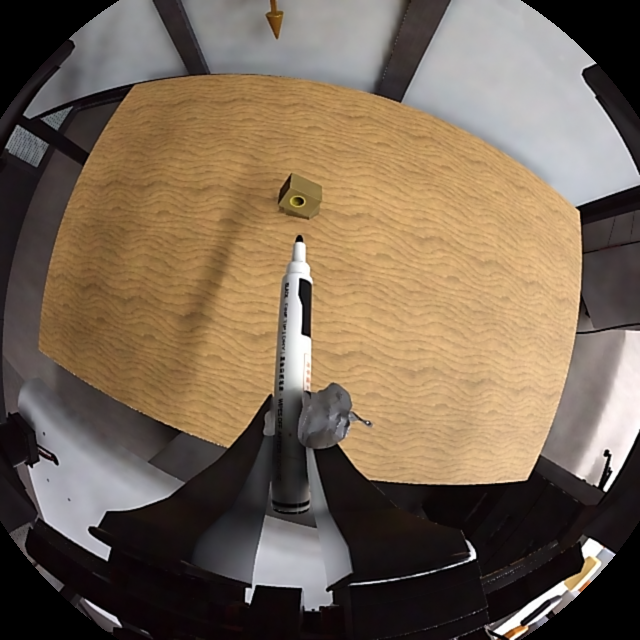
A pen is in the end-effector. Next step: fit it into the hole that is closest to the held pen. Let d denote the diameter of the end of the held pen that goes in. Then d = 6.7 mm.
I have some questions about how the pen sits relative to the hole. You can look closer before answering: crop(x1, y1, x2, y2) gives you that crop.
crop(260, 190, 390, 320)
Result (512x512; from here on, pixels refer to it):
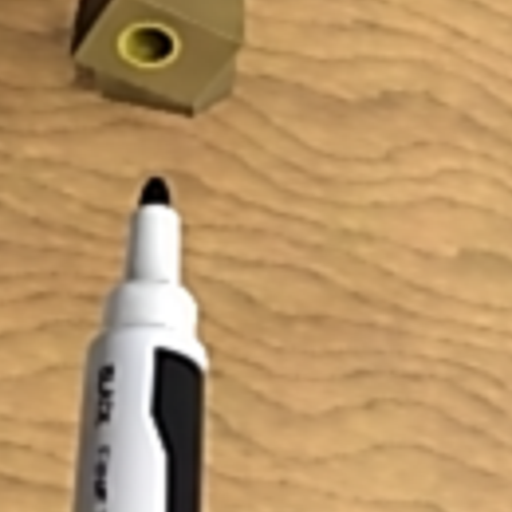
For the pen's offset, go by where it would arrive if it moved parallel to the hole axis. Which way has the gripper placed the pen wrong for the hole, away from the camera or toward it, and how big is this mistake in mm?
Away from the camera, 4 mm.
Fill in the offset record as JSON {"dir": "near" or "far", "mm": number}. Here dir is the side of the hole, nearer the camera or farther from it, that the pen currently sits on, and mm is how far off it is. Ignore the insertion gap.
{"dir": "far", "mm": 4}
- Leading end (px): (156, 178)
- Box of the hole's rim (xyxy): [122, 26, 174, 63]
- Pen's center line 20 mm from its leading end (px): (148, 300)
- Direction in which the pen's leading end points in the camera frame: [0.01, -0.93, 0.37]
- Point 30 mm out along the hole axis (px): (136, 199)
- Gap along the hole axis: 23 mm
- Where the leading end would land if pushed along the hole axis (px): (164, 63)
